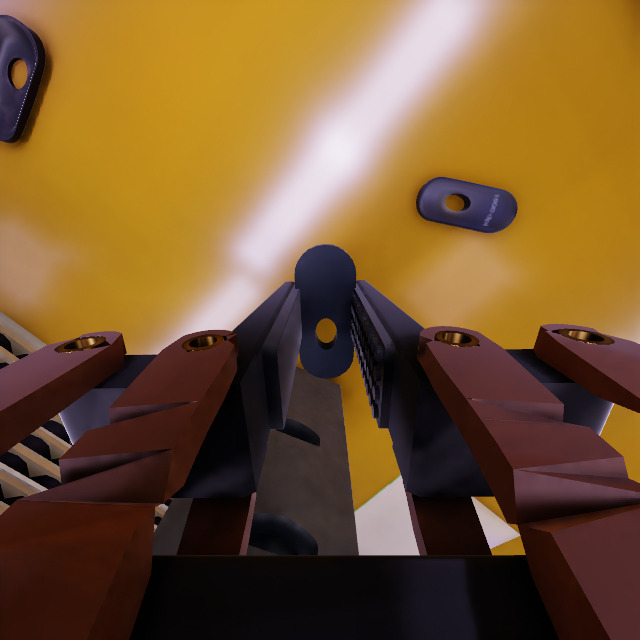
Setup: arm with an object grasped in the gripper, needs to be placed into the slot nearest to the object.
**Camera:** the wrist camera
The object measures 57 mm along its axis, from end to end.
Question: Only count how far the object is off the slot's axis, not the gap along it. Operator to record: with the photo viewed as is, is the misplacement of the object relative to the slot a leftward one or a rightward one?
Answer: Rightward
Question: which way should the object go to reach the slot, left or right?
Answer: left
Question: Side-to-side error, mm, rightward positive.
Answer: 0.8 mm
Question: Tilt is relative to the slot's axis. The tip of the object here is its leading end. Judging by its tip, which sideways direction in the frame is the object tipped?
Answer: Right
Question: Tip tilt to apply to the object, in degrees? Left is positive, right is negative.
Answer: +24.8°
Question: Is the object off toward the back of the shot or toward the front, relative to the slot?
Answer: Toward the front
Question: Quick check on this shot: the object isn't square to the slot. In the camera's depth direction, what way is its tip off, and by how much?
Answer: Away from the camera, 10.2°
